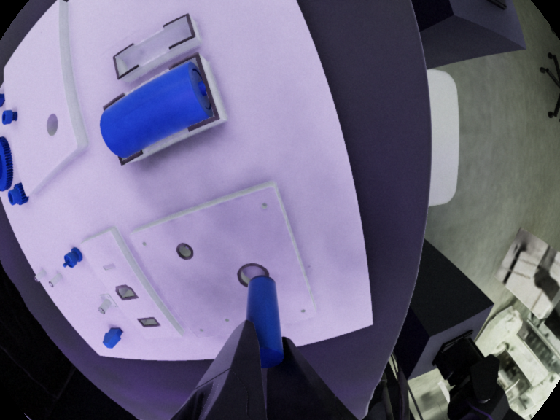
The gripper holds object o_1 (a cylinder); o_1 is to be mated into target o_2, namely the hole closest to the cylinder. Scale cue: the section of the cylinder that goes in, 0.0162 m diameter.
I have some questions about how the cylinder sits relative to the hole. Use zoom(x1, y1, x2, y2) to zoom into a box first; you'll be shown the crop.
zoom(150, 180, 360, 390)
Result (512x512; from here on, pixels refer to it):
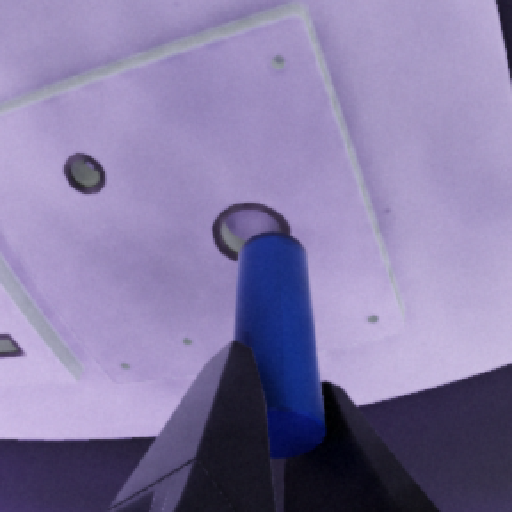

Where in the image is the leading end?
(272, 258)

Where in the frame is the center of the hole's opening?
(251, 234)

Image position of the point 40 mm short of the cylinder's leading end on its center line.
(275, 392)

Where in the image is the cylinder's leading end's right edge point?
(307, 259)

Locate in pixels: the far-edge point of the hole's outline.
(249, 257)

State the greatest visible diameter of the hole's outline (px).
62 px

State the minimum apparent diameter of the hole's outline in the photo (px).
48 px

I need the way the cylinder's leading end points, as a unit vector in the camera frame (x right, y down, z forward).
[-0.08, -0.33, 0.94]

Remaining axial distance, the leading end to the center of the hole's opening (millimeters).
22.8 mm

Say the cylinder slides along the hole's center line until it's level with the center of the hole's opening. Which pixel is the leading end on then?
(275, 204)

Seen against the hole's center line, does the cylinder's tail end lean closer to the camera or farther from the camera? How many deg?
Closer, 1.5°

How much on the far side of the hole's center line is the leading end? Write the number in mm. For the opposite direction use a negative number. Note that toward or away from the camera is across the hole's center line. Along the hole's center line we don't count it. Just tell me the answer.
-11.1

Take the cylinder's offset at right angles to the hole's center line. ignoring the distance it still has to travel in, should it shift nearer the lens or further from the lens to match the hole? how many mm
further from the lens, 11.1 mm

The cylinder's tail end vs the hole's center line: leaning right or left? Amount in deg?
Right, 2.3°

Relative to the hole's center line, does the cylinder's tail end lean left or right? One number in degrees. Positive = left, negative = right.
-2.3
